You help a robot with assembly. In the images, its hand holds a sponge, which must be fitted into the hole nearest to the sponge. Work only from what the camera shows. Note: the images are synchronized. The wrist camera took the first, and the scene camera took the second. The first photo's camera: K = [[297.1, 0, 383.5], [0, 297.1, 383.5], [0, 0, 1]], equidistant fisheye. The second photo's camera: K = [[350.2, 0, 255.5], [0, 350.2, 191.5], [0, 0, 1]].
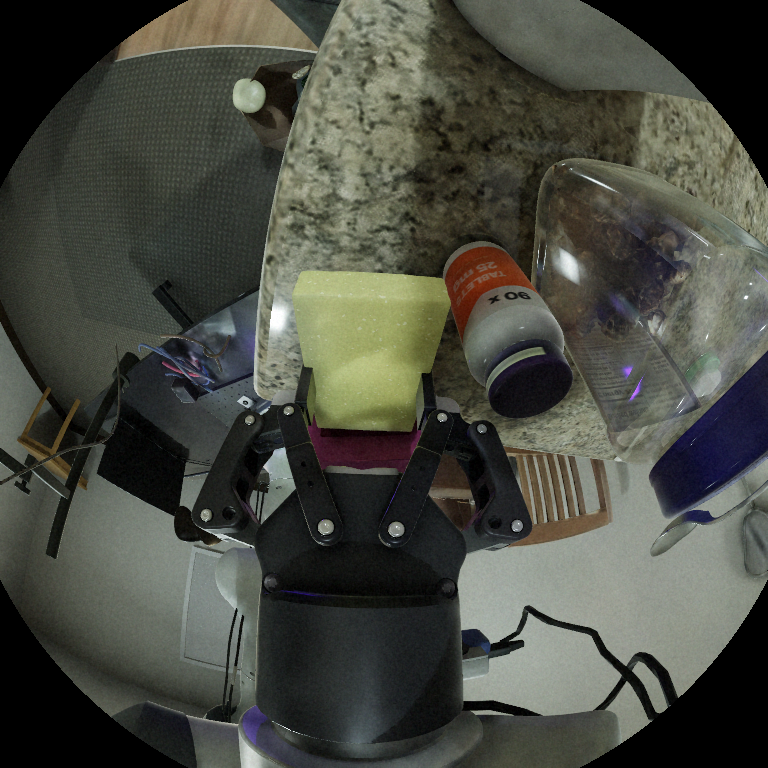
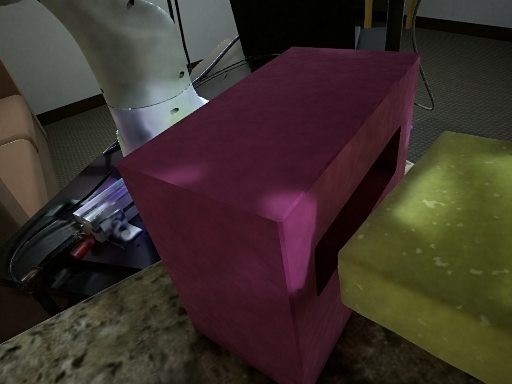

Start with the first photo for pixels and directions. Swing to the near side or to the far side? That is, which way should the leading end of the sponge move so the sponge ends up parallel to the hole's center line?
near side

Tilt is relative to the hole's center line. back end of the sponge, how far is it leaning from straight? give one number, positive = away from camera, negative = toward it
-5°

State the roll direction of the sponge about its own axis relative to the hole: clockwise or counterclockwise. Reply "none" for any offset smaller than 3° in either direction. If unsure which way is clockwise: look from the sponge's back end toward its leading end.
none

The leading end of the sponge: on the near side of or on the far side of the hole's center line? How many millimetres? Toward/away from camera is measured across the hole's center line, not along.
1.8 mm to the near side

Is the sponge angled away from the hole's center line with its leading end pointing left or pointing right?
left
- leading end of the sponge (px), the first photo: [364, 418]
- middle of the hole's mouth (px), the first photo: [365, 424]
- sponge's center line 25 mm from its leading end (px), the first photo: [365, 399]
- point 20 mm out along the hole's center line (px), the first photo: [362, 408]
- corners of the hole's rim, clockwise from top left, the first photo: [323, 413], [410, 410], [412, 434], [319, 437]
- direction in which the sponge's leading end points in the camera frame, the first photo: [-0.08, 0.61, 0.79]
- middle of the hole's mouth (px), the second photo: [364, 200]
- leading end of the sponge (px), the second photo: [395, 206]
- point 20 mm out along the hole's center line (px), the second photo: [429, 218]
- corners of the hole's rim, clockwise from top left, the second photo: [401, 123], [396, 170], [317, 299], [313, 249]
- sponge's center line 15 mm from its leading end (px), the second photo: [447, 223]
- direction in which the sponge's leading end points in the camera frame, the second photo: [-0.72, -0.29, 0.63]
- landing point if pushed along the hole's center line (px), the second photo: [364, 197]
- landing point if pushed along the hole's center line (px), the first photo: [366, 426]
